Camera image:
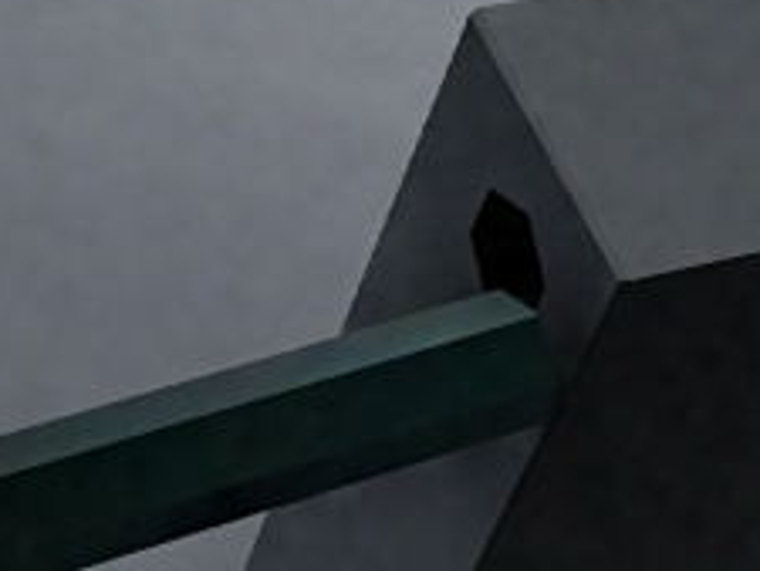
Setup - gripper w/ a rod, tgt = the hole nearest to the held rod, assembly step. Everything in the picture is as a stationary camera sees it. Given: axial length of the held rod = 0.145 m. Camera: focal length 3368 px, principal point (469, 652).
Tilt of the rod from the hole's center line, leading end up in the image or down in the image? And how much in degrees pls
up, 3 degrees
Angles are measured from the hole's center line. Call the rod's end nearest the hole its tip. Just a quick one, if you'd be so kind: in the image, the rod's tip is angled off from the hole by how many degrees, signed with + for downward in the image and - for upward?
-3°
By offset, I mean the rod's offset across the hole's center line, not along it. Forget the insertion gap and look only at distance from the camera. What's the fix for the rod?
Move it away from the camera.
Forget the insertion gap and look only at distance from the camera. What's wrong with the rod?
Too close to the camera.
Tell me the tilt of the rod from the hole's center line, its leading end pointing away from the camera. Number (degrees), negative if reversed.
0
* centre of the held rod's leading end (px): (520, 356)
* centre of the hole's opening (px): (507, 260)
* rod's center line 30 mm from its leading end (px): (41, 502)
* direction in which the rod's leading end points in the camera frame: [0.85, -0.30, 0.44]
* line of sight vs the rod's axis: 62 degrees
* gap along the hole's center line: 3 mm
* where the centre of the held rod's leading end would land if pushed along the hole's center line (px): (564, 346)
